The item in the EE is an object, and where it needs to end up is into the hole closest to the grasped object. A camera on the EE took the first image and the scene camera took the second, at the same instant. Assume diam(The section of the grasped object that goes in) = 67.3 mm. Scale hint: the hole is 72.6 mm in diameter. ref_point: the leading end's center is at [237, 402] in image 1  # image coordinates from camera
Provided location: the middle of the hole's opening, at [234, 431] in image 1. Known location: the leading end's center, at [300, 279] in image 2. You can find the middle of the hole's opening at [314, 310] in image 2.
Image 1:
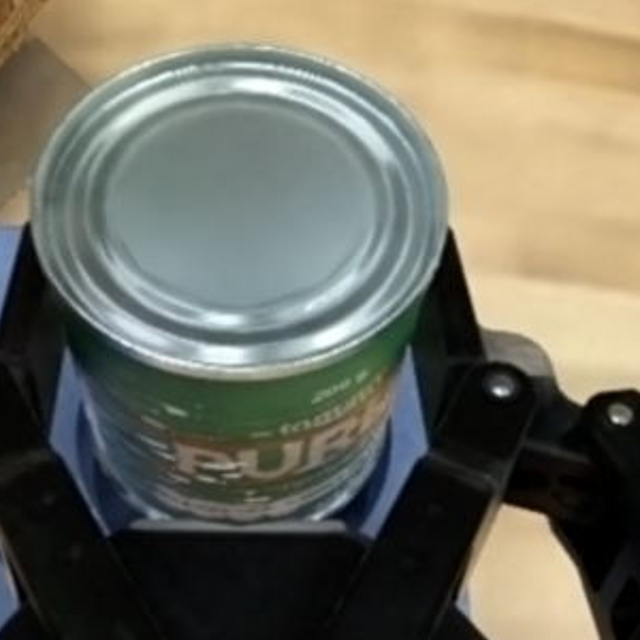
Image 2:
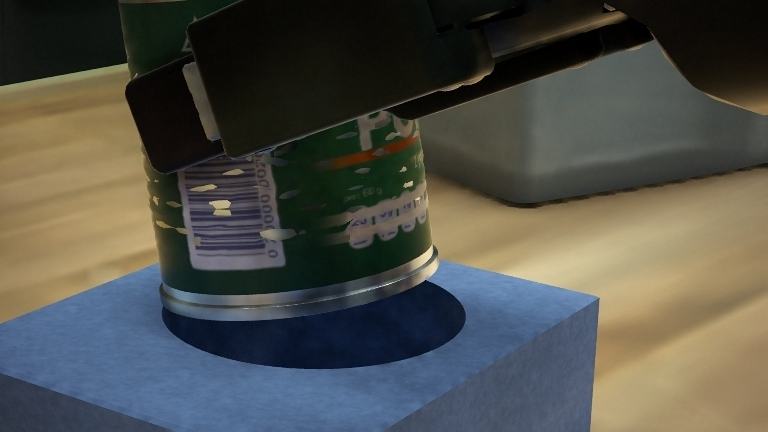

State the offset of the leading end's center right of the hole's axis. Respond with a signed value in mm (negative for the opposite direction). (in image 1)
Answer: 0.5

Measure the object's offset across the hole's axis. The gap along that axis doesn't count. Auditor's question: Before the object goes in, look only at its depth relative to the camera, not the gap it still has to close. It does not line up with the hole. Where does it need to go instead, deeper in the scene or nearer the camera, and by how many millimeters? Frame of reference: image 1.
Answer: Nearer the camera, 4.9 mm

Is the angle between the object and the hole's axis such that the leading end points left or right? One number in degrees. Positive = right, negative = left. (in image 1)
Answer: 1

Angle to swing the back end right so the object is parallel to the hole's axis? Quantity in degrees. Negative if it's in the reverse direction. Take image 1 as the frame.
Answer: 1

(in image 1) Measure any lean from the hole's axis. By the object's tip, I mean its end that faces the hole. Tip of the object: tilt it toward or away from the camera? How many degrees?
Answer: Away, 10°
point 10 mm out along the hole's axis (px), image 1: [234, 419]
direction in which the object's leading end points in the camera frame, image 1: [-0.04, 0.51, 0.86]
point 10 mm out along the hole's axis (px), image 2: [315, 271]
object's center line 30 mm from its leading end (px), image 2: [283, 157]
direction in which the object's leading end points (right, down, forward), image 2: [0.12, 0.97, 0.21]
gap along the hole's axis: 6.5 mm
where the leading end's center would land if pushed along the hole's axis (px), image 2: [300, 305]
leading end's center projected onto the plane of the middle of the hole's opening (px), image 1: [237, 410]

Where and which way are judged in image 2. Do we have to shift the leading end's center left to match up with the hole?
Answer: no

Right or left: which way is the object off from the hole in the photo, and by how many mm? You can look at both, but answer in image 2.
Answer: Left, 3.5 mm

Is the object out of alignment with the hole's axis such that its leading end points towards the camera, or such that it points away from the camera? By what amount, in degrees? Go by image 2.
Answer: towards, 5°

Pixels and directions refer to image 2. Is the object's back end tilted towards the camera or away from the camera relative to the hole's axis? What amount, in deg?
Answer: away, 5°
